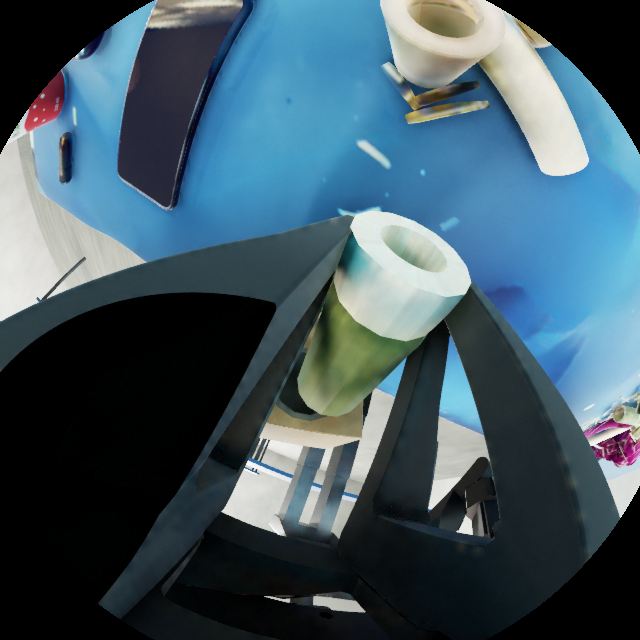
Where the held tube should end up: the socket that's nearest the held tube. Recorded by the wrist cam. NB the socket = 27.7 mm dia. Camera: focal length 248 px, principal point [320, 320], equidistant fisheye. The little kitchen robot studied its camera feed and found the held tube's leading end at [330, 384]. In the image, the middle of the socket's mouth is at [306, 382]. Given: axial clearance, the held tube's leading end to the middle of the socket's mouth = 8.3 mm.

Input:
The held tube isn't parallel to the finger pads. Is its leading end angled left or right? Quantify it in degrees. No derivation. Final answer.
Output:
1 degree right

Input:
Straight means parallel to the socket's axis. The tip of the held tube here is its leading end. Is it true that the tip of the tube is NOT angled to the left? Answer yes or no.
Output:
yes

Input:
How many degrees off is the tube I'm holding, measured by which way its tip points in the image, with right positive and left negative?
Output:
7°

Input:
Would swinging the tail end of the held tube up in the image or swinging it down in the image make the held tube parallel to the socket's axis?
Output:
Down

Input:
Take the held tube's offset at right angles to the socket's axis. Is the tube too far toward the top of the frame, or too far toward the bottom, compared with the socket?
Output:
Too far toward the bottom
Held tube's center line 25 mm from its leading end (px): [352, 351]
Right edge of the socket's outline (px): [337, 386]
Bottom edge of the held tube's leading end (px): [331, 416]
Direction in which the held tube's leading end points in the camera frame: [-0.23, 0.61, 0.76]
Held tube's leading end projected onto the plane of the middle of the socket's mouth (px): [322, 391]
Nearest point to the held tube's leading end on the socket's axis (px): [312, 374]
